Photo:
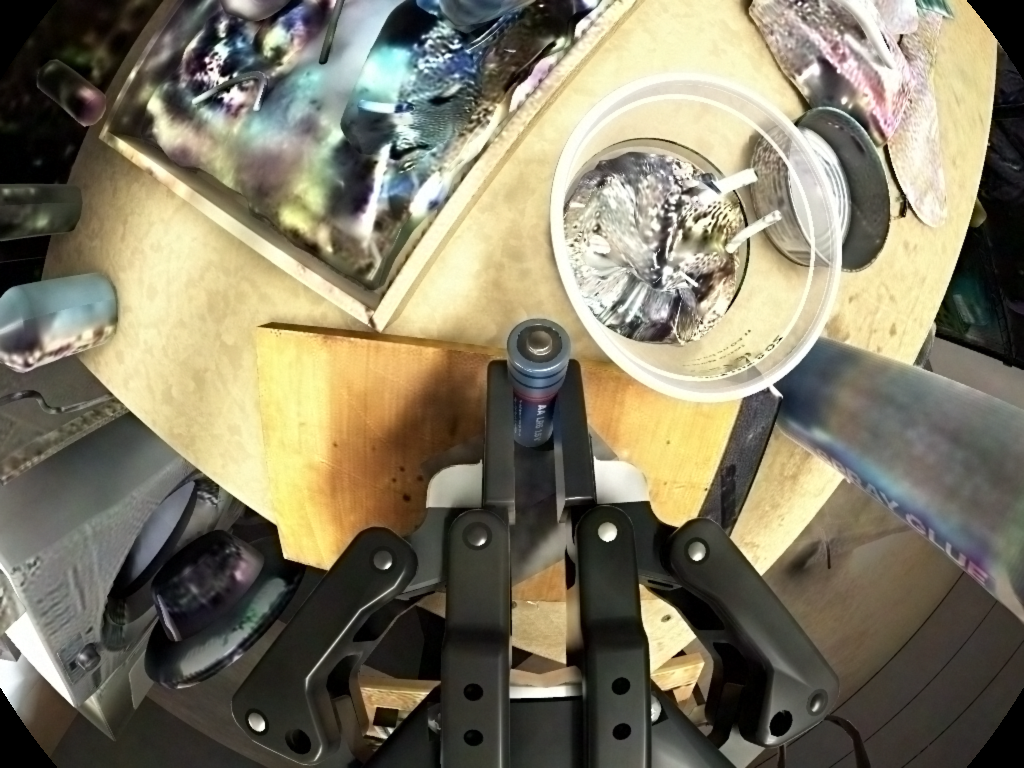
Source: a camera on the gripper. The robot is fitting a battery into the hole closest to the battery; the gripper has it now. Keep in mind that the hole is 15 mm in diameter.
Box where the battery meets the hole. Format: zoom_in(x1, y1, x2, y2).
zoom_in(380, 280, 610, 510)
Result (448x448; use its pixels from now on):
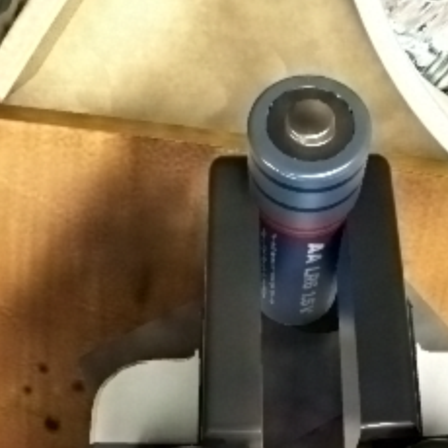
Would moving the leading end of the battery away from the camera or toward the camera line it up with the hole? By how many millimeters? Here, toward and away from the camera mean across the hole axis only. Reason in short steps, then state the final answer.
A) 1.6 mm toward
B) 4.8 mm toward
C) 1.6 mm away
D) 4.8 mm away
Leading end at [294, 286], hole at [323, 296]
Gap along the axis ≈ 2.4 mm
Pushed straight in, it lands at [296, 296]
Its miss has a component of 7.2 px away from the camera
Scale that way ≈ 4.6 px/mm
Offset = 7.2 / 4.6 = 1.6 mm
Answer: A
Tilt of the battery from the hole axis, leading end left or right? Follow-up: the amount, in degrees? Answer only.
left, 8°
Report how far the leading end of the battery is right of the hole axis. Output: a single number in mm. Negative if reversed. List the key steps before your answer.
Leading end at [294, 286], hole at [323, 296]
Gap along the axis ≈ 2.4 mm
Pushed straight in, it lands at [296, 296]
Its miss has a component of 25.8 px left
Scale that way ≈ 6.04 px/mm
Offset = 25.8 / 6.04 = 4.3 mm
Answer: -4.3
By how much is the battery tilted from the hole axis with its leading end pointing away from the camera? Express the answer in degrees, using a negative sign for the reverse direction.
21
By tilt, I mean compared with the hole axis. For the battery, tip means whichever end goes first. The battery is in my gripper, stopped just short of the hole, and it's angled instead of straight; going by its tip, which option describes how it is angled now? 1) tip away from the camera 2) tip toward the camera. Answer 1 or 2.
1
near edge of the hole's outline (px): [332, 332]
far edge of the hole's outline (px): [314, 264]
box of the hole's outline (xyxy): [278, 262, 368, 333]
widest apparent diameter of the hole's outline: 91 px
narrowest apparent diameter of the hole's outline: 69 px
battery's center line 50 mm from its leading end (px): [310, 119]
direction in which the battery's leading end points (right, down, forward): [0.01, 0.46, 0.89]
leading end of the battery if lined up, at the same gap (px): [321, 287]
